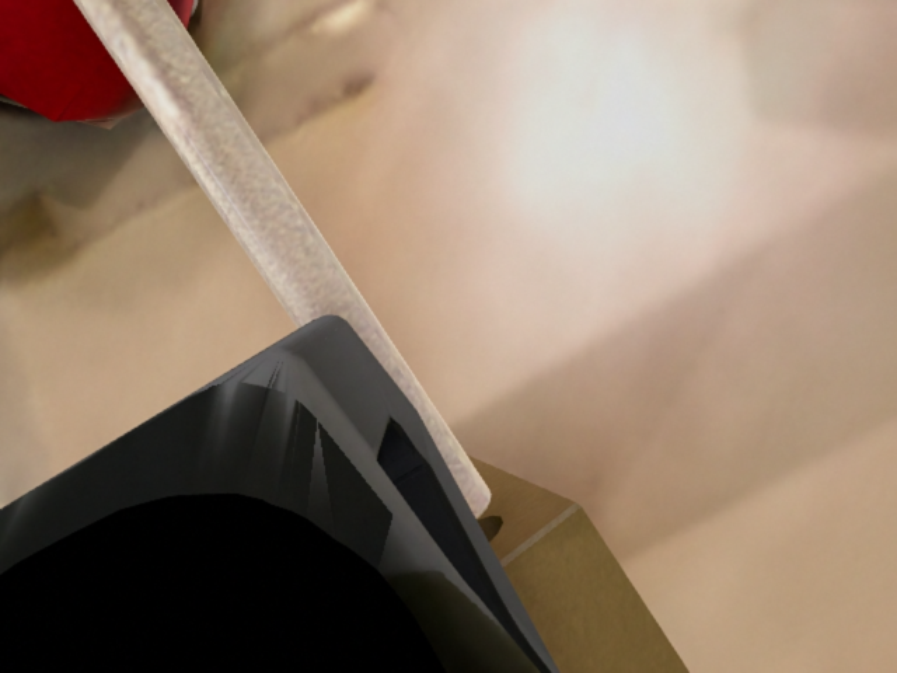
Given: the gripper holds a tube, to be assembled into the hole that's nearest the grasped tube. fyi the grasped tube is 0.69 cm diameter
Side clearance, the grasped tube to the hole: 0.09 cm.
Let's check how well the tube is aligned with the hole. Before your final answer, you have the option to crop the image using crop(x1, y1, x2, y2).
crop(420, 470, 570, 620)
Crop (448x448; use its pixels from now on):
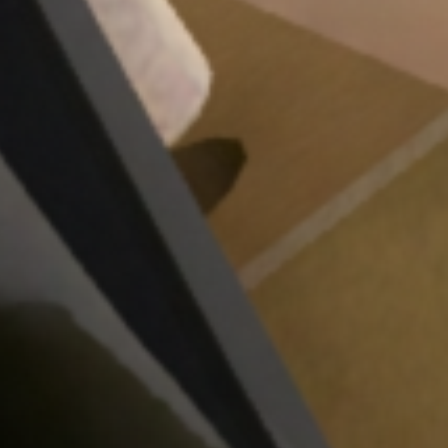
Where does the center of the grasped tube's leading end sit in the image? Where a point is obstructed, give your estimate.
(134, 131)
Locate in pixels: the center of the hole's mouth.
(136, 218)
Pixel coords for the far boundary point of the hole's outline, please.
(114, 183)
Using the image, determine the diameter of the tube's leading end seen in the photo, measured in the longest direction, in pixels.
199
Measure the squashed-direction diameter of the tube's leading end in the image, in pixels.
76
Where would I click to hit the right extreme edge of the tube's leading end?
(216, 74)
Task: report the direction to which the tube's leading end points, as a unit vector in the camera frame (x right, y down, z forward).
[0.53, 0.82, 0.23]
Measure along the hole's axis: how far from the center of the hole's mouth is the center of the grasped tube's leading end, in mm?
1.5 mm
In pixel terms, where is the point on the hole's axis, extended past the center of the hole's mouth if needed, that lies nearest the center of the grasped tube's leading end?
(111, 181)
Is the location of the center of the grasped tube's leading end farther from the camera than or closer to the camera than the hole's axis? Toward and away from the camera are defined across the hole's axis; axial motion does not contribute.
Farther
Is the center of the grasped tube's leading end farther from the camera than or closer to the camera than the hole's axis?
Farther
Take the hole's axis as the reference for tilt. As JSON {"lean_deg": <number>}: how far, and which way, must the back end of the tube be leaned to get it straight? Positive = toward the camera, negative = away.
{"lean_deg": -5}
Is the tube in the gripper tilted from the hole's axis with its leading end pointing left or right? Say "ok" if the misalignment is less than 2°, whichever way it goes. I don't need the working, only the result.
ok
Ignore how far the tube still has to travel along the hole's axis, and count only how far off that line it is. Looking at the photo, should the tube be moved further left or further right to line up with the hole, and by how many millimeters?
Further left, 1.6 mm
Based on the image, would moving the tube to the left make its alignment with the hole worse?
No
